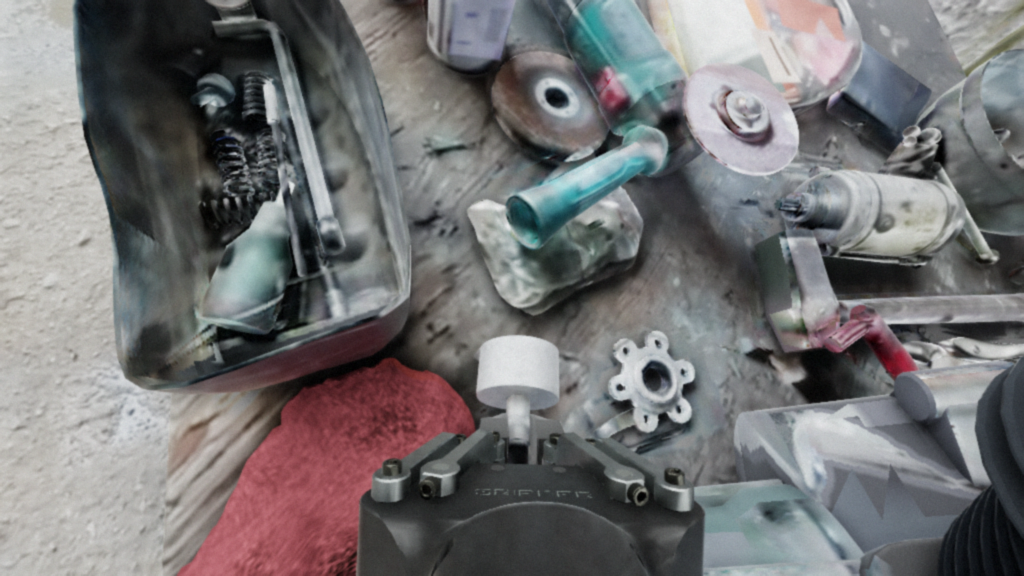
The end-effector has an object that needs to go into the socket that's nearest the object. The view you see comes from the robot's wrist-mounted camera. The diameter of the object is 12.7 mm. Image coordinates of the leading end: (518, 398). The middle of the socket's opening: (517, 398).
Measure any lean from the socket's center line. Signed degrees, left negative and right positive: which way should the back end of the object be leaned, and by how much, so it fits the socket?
-2°
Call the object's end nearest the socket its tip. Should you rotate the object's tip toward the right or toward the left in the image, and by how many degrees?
Toward the right, 2°
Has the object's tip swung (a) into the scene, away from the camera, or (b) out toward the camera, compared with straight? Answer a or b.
a
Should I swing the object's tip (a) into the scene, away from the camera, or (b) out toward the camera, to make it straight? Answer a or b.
b
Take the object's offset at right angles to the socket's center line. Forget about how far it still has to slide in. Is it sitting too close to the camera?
Yes
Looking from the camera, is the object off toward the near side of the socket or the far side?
Near side
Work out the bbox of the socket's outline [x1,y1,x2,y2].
[505, 395, 529, 402]
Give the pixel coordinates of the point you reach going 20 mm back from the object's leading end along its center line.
(517, 431)
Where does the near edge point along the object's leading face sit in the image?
(518, 392)
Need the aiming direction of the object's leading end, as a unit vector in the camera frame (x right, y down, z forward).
[0.02, -0.66, 0.75]
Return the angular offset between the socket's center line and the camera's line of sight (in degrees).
73
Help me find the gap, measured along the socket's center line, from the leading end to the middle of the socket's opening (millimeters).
1
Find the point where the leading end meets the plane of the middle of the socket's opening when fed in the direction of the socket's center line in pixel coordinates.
(518, 396)
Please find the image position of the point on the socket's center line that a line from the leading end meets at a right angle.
(517, 401)
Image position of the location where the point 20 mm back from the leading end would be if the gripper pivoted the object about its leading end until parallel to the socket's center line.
(516, 435)
